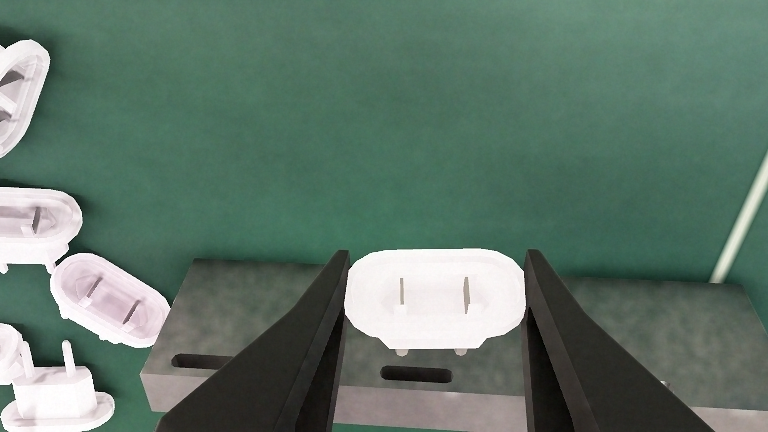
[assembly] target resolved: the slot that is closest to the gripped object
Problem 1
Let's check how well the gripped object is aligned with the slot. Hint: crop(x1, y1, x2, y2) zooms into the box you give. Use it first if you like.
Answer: crop(250, 132, 550, 432)
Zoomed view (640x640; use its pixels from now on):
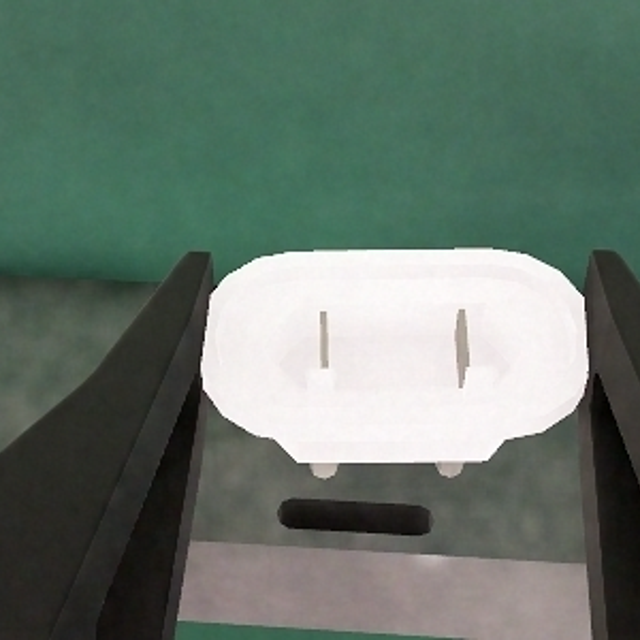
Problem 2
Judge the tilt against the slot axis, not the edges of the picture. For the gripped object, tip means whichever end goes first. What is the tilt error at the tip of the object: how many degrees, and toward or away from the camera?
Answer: 17.8° away from the camera
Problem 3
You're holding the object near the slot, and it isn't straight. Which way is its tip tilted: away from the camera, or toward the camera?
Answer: away
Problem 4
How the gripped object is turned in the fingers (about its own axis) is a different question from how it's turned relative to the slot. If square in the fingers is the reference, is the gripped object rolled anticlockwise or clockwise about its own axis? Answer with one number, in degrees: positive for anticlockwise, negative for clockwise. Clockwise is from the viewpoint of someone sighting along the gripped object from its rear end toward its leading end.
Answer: +4.5
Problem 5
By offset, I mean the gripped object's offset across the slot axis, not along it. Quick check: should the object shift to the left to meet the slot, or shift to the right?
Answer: It should shift to the left.
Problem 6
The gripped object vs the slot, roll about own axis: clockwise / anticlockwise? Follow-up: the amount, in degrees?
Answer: Anticlockwise, 4.2 degrees
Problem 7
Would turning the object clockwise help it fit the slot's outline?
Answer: Yes.
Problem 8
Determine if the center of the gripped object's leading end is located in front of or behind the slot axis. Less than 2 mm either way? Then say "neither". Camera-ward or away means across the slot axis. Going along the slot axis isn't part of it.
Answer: In front
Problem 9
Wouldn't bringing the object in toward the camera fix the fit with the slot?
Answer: No
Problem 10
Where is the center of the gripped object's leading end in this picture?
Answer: (386, 469)
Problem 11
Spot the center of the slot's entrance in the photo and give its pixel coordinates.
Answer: (355, 516)
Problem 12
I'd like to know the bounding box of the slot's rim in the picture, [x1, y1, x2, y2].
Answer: [276, 498, 434, 536]
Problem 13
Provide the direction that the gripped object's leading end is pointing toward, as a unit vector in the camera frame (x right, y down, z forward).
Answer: [0.03, 0.58, 0.82]
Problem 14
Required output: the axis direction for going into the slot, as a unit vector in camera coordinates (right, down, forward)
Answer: [0.01, 0.80, 0.60]
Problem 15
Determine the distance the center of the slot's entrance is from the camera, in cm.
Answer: 22.0 cm
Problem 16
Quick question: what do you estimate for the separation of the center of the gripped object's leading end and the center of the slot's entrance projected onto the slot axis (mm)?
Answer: 13.5 mm
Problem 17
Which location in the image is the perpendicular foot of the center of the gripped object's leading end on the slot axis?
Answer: (357, 454)
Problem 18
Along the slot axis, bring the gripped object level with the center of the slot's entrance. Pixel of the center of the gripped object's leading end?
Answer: (383, 531)
